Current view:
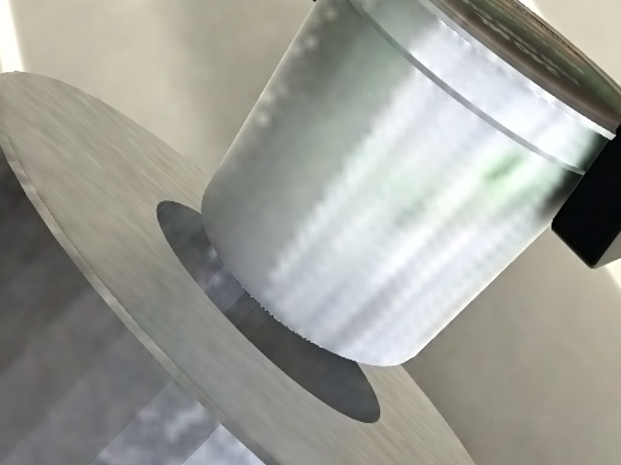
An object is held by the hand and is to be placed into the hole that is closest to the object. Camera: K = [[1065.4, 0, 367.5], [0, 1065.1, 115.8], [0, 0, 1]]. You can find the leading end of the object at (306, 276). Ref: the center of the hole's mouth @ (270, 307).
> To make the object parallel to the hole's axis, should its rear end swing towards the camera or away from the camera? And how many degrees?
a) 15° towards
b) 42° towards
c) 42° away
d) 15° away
d
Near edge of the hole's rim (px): (243, 335)
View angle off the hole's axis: 78°
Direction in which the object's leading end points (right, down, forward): [-0.58, 0.76, 0.28]
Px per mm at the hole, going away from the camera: 1.6
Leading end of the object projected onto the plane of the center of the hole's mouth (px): (274, 309)
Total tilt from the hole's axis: 16°
